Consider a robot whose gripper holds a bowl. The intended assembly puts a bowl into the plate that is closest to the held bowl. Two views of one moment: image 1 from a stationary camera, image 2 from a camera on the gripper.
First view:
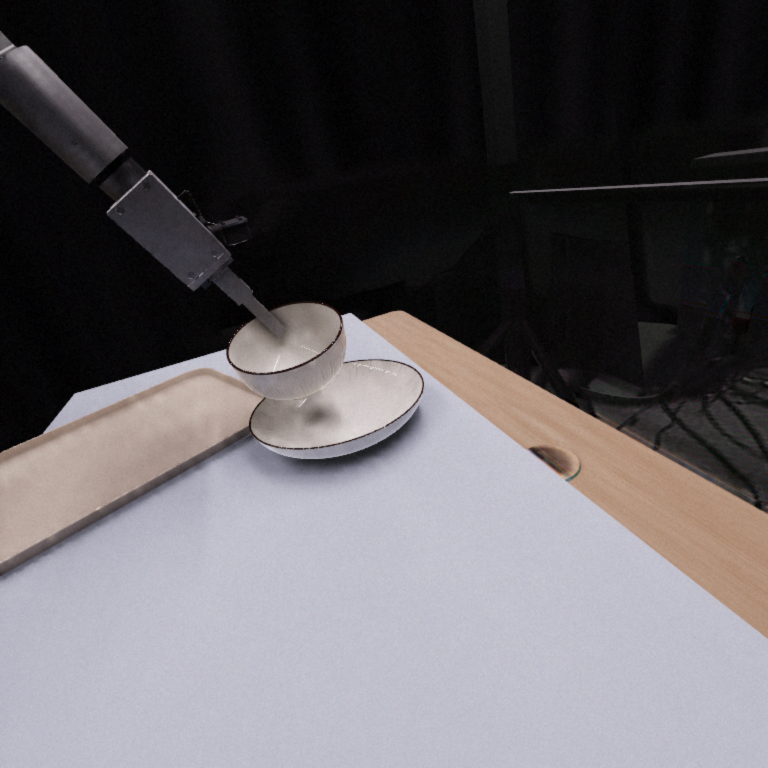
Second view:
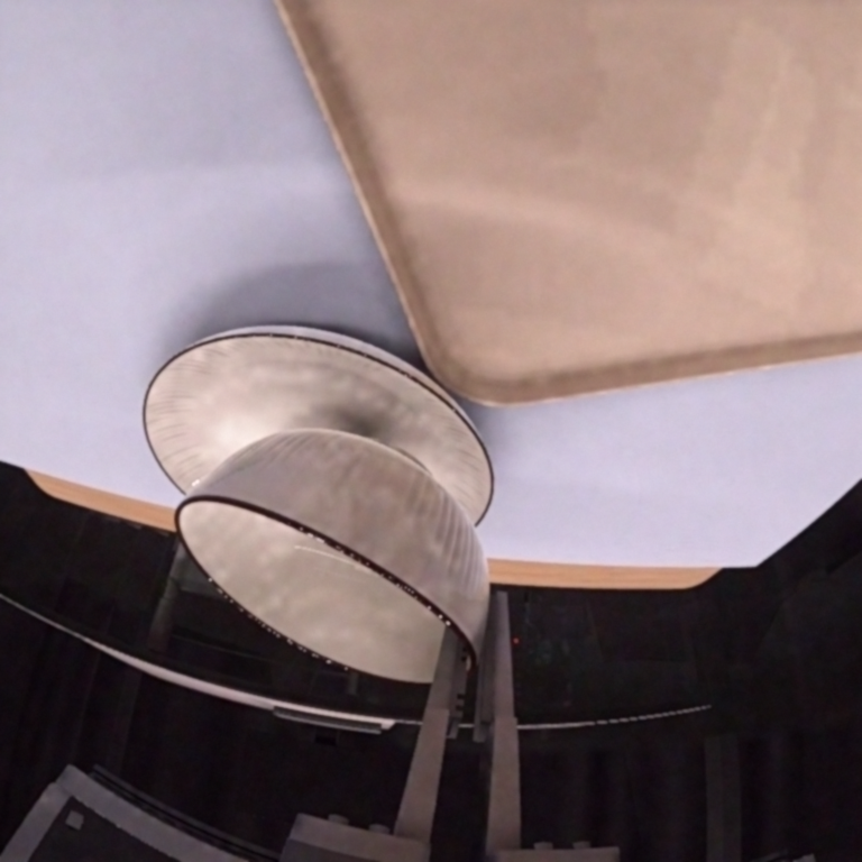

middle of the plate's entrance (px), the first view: [336, 396]
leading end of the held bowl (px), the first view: [304, 382]
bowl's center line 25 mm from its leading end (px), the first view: [297, 364]
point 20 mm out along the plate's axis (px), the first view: [331, 379]
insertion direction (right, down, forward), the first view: [0.20, 0.88, 0.43]
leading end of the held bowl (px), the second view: [382, 485]
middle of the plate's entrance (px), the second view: [307, 485]
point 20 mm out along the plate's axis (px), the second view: [298, 520]
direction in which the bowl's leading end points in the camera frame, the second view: [0.32, -0.63, 0.71]
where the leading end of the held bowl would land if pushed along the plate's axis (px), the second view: [385, 466]
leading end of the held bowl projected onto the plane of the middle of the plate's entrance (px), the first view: [306, 390]
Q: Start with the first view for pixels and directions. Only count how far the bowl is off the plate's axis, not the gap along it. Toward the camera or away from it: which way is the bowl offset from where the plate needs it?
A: Away
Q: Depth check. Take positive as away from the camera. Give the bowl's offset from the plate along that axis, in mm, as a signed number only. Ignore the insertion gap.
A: +35.6
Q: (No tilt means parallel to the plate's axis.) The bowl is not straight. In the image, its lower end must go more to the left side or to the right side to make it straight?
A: left
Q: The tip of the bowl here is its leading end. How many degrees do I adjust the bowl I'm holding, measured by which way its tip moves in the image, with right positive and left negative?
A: -3°
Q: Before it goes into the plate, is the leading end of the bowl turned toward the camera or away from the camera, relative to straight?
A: away
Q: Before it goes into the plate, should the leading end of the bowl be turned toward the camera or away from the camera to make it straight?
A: toward
